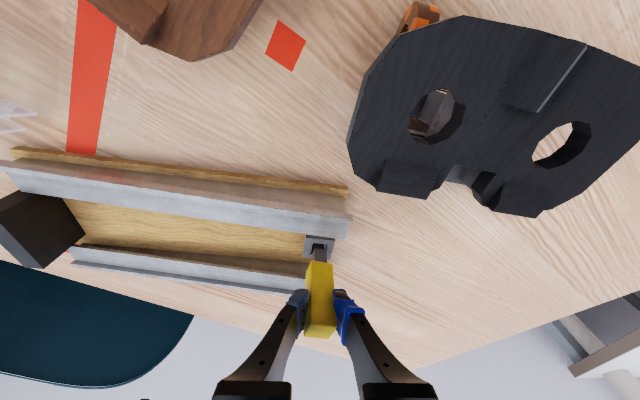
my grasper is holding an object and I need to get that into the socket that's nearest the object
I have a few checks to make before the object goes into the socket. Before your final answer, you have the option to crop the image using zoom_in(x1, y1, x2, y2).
zoom_in(260, 220, 360, 320)
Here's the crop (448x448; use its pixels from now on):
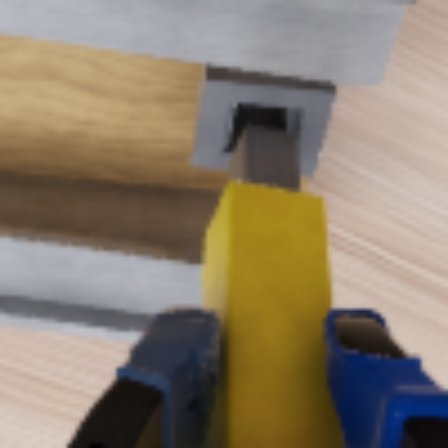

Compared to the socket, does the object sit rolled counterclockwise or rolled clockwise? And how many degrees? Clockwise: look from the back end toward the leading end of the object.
Hard to tell from this view: probably between 19.0° clockwise and 10.0° counterclockwise. A closer look or another angle would help.

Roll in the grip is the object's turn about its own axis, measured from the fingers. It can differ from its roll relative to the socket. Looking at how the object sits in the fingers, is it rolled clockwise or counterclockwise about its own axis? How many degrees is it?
Unclear from this view: probably between 35.0° clockwise and 6.0° clockwise. I'd look again from closer, or from another side.

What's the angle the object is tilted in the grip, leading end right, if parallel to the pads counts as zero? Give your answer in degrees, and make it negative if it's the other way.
-1.2

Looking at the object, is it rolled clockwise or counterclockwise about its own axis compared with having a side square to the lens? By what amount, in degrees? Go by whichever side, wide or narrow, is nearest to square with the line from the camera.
Unclear from this view: somewhere between 31.0° clockwise and 3.0° clockwise. A closer look or another angle would help.
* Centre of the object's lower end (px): (262, 142)
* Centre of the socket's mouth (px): (262, 131)
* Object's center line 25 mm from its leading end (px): (264, 242)
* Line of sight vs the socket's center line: 48.8°
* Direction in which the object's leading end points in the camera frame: [-0.02, -0.59, 0.81]
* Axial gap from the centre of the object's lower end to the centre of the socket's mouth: 2.8 mm
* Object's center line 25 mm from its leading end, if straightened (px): (263, 242)
